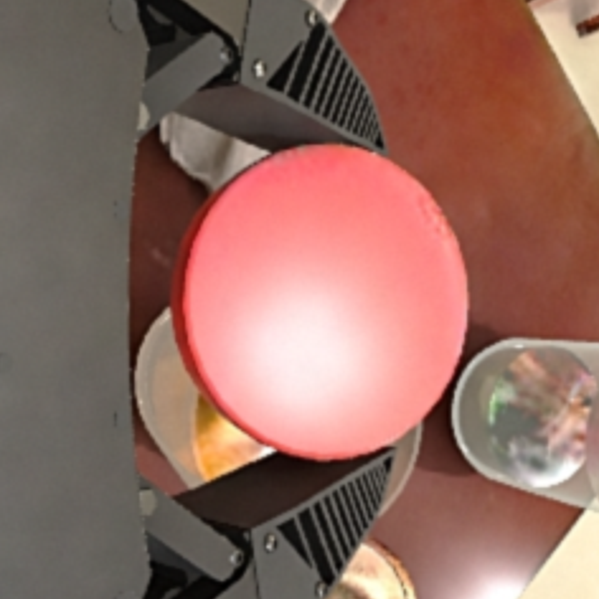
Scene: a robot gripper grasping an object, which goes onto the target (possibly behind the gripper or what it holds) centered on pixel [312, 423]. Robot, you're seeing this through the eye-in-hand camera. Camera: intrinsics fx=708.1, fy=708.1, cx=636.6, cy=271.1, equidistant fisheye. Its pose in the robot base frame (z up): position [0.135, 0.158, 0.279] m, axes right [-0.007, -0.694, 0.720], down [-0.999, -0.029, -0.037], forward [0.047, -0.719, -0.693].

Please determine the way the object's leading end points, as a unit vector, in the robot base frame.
[0.00, 0.00, -1.00]

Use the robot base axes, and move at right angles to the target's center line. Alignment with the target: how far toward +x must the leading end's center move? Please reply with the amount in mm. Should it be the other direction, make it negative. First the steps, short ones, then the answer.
Move toward the bottom of the picture ≈ 29.5 mm, along [-0.97, 0.23, 0.00]
Move further from the camera ≈ 7.6 mm, along [-0.23, -0.97, 0.00]
x: 29.5 × -0.97 + 7.6 × -0.23 = -30.4 mm
Answer: -30.4

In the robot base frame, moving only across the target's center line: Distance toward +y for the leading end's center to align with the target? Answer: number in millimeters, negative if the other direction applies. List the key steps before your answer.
Move toward the bottom of the picture ≈ 29.5 mm, along [-0.97, 0.23, 0.00]
Move further from the camera ≈ 7.6 mm, along [-0.23, -0.97, 0.00]
y: 29.5 × 0.23 + 7.6 × -0.97 = -0.6 mm
Answer: -0.6

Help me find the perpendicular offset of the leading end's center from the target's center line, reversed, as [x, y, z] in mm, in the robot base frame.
[-30.5, -0.6, 0.0]

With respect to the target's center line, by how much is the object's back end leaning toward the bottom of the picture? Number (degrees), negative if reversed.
0
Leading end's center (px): (313, 301)
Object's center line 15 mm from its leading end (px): (336, 301)
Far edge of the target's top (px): (421, 441)
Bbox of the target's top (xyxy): [189, 295, 422, 546]
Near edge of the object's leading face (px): (174, 261)
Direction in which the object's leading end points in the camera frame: [-0.72, 0.03, 0.69]
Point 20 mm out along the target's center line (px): (342, 436)
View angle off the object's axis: 20°
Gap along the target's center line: 4.6 mm
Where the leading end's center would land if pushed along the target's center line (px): (307, 301)
